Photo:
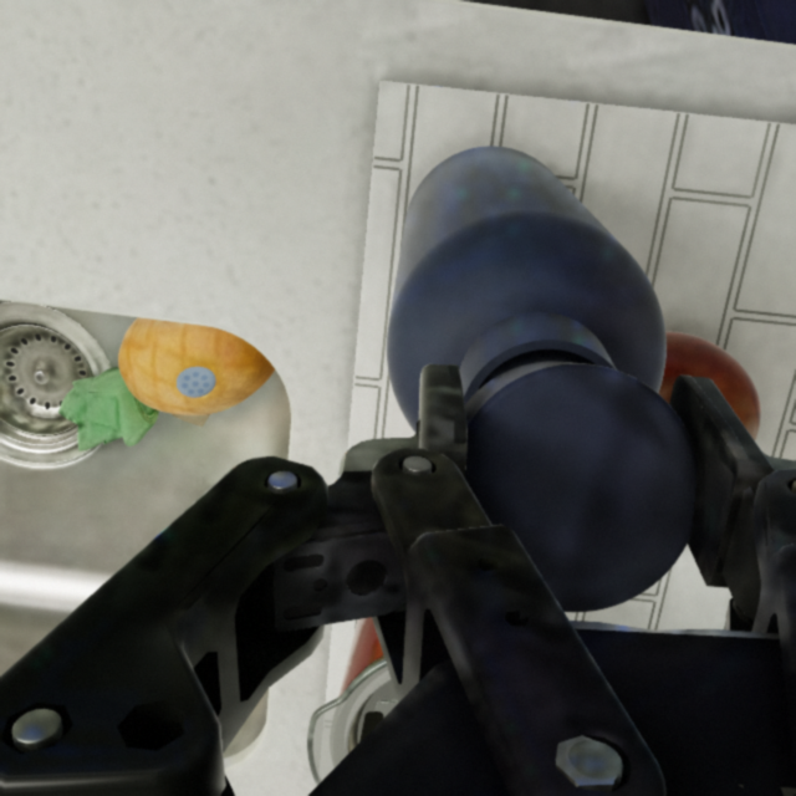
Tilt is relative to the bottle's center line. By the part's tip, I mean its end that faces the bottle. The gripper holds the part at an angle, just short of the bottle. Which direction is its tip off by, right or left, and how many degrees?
Left, 7.0 degrees

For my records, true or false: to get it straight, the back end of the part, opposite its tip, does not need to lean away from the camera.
False

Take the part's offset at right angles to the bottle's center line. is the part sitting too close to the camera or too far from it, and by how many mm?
too far from the camera, 3.2 mm

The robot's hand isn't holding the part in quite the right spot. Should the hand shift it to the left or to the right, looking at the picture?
It should shift it to the right.

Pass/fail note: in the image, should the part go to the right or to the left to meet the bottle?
To the right
